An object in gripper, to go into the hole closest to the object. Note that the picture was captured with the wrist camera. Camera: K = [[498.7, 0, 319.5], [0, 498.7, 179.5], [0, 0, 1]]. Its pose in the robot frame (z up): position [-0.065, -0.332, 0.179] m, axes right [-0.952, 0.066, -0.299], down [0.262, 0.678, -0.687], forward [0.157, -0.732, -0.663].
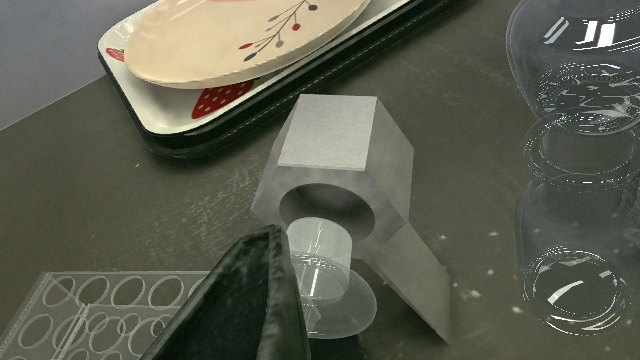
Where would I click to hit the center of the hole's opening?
[326, 216]
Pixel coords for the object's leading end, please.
[319, 238]
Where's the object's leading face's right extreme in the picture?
[352, 246]
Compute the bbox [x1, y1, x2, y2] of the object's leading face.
[286, 216, 352, 258]
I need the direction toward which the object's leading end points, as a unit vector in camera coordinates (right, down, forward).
[0.19, -0.71, 0.68]
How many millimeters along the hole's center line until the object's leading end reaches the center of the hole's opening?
1 mm
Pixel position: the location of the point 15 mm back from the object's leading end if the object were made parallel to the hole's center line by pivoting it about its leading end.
[309, 281]
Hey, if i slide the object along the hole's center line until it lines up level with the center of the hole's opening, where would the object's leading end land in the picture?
[319, 236]
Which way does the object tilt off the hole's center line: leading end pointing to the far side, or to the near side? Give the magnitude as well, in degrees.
1 deg to the far side
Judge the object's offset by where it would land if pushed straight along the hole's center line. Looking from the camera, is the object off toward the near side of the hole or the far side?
Far side
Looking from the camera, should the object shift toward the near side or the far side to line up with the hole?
Near side
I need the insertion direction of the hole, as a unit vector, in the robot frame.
[-0.25, -0.97, 0.00]
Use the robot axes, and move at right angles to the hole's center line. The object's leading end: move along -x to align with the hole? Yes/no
Yes
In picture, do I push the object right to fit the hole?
Yes
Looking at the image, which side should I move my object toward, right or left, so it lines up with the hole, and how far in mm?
Right, 1 mm
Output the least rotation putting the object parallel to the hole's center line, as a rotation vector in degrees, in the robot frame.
[-1, 0, 0]
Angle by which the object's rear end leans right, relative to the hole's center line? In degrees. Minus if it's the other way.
-1
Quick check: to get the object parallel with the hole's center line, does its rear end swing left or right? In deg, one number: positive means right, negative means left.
1
